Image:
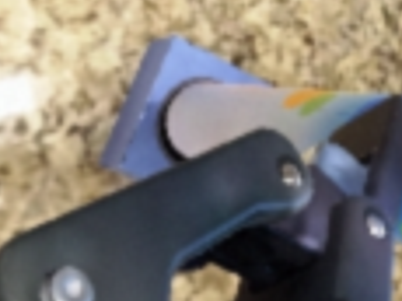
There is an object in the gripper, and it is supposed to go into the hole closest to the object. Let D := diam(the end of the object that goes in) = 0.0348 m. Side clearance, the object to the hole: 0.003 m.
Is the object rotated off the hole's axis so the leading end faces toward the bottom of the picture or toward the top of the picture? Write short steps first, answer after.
Leading end at [204, 121]
50 mm back along its center line: [238, 128]
If it were straight, that would be at [257, 120]
The difference has a component of 7.8 px toward the bottom of the picture
At about 2.63 px/mm, that's 7.8 / 2.63 = 3.0 mm
Its rear end leans asin(3.0 / 50) = 3° that way, so its leading end points toward the top of the picture
Answer: Up
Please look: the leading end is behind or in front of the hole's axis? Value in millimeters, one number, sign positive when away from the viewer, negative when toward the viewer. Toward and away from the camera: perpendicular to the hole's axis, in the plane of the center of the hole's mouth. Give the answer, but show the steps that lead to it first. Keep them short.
Leading end at [204, 121], hole at [203, 126]
Gap along the axis ≈ 11.7 mm
Pushed straight in, it lands at [193, 121]
Its miss has a component of 9.4 px toward the viewer
Scale that way ≈ 2.05 px/mm
Offset = 9.4 / 2.05 = 4.6 mm
Answer: -4.6
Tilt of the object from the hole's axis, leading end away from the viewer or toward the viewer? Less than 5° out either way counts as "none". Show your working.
If it were straight, the object would be seen about 24° from end-on
It's seen about 15° from end-on
Its rear end leans 24 - 15 = 9° toward the viewer, so its leading end points away from the viewer
Answer: Away
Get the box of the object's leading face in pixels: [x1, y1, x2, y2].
[165, 82, 241, 160]
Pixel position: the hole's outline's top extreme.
[203, 81]
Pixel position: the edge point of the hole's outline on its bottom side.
[203, 172]
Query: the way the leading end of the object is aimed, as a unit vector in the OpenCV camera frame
[-0.32, -0.04, 0.95]
